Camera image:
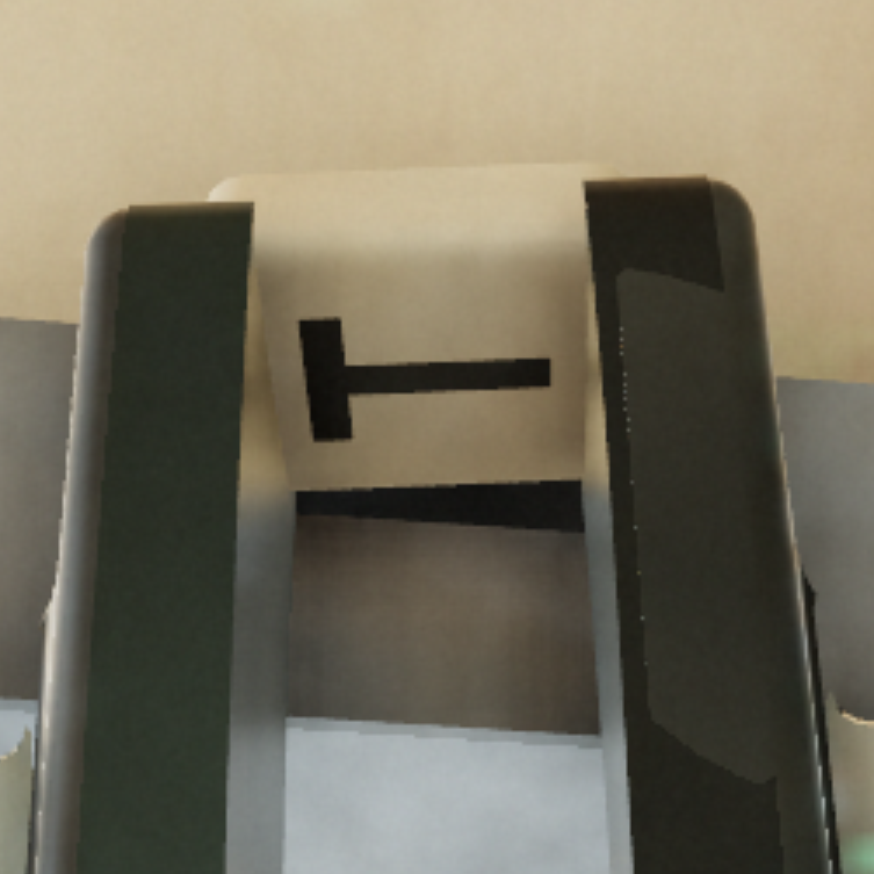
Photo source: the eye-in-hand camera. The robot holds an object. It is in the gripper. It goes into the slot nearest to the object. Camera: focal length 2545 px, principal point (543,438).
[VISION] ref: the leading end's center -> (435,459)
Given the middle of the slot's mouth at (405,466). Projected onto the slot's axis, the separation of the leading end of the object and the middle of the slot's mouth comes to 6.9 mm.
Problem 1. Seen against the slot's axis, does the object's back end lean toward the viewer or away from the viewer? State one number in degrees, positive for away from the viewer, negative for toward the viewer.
-1
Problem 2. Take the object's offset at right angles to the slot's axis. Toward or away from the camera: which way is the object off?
Toward the camera
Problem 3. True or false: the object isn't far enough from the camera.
True
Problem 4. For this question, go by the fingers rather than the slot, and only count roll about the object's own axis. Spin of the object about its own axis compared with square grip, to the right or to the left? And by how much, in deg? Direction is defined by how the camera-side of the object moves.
0°
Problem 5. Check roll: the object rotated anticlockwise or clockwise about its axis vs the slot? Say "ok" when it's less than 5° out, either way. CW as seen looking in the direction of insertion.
ok
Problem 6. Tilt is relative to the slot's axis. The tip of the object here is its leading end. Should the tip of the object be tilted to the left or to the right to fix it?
The tip should be tilted to the left.
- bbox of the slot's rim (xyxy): [191, 398, 611, 535]
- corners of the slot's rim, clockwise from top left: (203,398), (610,428), (611,535), (191,506)
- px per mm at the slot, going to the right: 19.1
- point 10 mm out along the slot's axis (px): (420,345)
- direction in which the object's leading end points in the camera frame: [0.00, 0.60, 0.80]
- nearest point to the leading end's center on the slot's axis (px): (415,385)
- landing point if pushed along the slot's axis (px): (424,539)
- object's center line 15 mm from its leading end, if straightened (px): (462,258)
